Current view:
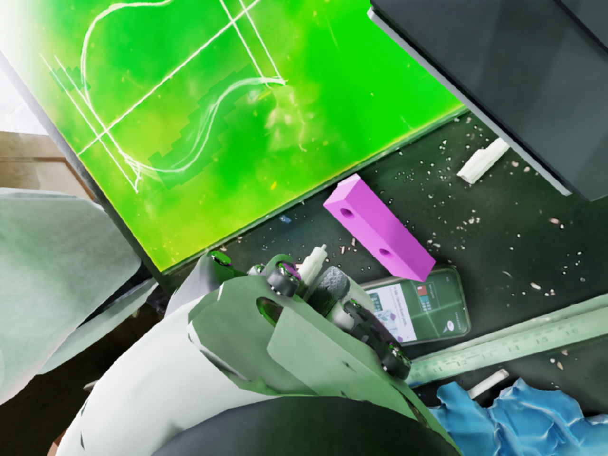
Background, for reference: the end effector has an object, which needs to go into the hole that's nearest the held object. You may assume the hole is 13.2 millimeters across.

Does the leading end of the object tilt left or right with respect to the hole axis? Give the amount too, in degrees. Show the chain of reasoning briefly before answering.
Leading end at (325, 244)
30 mm back along its center line: (302, 280)
If it were straight, that would be at (299, 279)
The difference has a component of 2.9 px right
At about 1.52 px/mm, that's 2.9 / 1.52 = 1.9 mm
Its back end leans asin(1.9 / 30) = 4° that way, so its leading end points left
=> 4° left
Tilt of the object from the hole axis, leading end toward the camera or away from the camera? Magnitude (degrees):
8° away
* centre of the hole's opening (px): (347, 214)
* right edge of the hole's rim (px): (355, 219)
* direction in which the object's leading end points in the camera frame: [0.53, -0.74, 0.41]
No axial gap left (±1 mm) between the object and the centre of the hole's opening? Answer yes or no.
no
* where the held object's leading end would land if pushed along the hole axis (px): (347, 215)
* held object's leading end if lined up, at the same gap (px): (325, 243)
